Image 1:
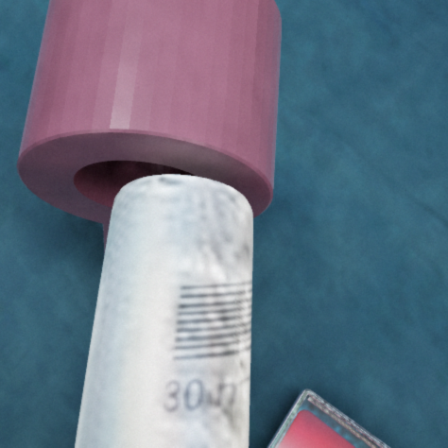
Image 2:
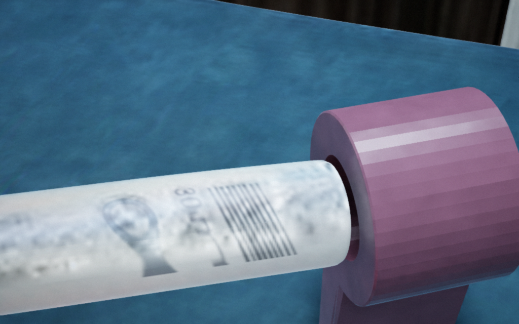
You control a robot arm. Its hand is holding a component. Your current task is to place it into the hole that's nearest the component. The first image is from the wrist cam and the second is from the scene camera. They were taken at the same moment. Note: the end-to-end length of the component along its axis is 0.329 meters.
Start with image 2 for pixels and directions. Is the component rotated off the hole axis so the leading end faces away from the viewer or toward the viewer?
away

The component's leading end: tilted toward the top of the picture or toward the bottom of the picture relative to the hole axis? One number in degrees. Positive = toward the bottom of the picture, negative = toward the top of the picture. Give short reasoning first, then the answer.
Leading end at (333, 212)
50 mm back along its center line: (186, 230)
If it were straight, that would be at (185, 240)
The difference has a component of 9.5 px toward the top of the picture
At about 3.13 px/mm, that's 9.5 / 3.13 = 3.0 mm
Its tail end leans asin(3.0 / 50) = 3° that way, so its leading end points toward the bottom of the picture
Answer: 3

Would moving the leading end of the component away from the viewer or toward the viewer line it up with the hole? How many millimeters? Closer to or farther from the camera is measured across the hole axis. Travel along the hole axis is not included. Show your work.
Image 2: leading end at (333, 212), hole at (340, 208)
Image 1: leading end at (183, 204), hole at (143, 189)
Let g be the gap along the axis, d the offset away from image 2's camera, and s the offset downward in image 2
s ≈ 0.6 mm
In image 2 it looks 2.5 mm out along the axis: 0.96 g + 0.28 d = 2.5
In image 1 it looks 10.4 mm across the axis (right is positive): -0.67 d + 0.74 s = 10.4
Solving: g = 6.9 mm, d = -14.9 mm
Answer: 14.9 mm away
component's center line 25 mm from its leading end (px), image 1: (174, 298)
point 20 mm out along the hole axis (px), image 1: (134, 260)
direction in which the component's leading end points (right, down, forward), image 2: [0.96, -0.10, 0.28]
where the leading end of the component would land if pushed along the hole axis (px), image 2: (352, 208)
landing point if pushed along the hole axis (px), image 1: (185, 179)
